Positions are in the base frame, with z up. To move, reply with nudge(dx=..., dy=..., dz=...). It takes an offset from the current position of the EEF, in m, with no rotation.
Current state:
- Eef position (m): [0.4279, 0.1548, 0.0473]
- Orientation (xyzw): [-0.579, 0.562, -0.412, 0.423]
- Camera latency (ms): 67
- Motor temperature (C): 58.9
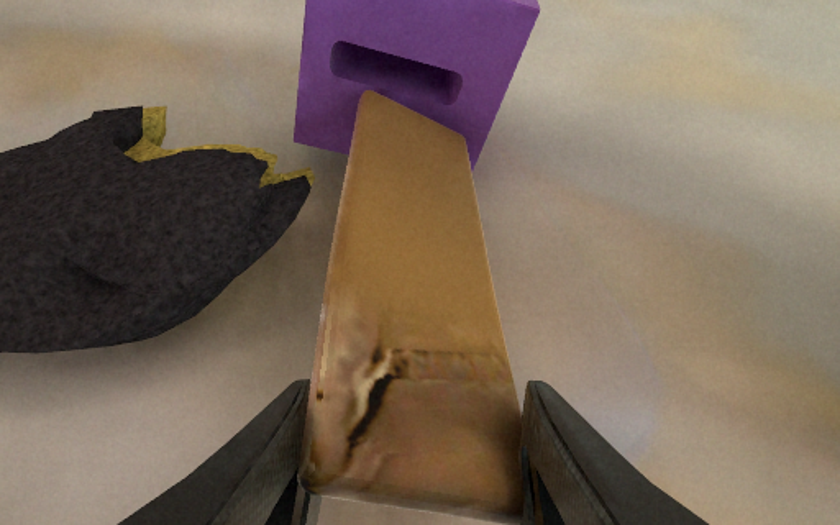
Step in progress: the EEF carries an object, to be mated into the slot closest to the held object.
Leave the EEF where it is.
nudge(dx=0.0000, dy=0.0000, dz=0.0000)
